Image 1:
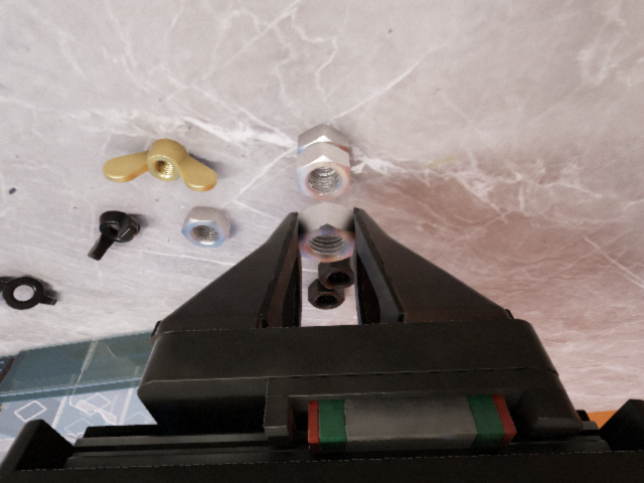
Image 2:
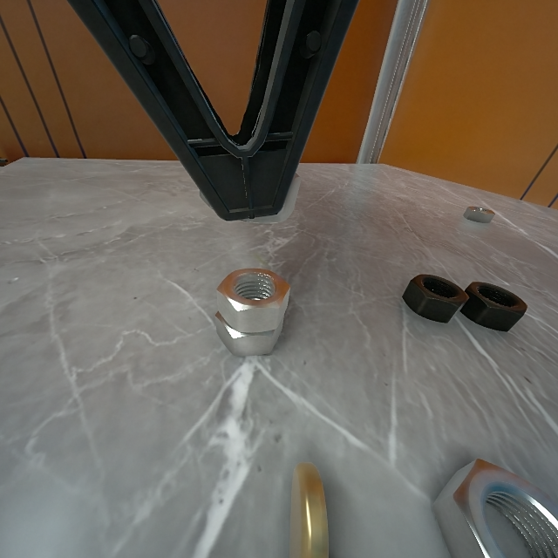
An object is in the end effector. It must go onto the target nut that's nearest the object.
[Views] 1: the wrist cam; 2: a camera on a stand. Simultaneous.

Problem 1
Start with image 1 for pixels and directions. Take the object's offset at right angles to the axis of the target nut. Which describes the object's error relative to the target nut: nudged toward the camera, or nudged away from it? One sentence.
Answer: It's nudged toward the camera.
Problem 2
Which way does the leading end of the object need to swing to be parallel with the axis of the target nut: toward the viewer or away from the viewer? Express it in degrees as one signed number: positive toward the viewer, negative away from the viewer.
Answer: -7
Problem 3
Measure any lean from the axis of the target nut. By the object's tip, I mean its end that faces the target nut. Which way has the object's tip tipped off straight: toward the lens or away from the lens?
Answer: Toward the lens, by 7°.
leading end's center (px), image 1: x=326, y=221
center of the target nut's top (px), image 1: x=323, y=181
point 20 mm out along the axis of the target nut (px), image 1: x=324, y=213
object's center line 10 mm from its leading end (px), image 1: x=327, y=243
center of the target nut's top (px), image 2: x=254, y=284
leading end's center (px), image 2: x=248, y=208
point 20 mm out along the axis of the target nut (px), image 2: x=256, y=232
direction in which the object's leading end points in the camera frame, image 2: [-0.21, 0.82, 0.54]
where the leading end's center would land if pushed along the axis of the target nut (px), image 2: x=247, y=284
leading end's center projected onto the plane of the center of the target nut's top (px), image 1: x=324, y=177
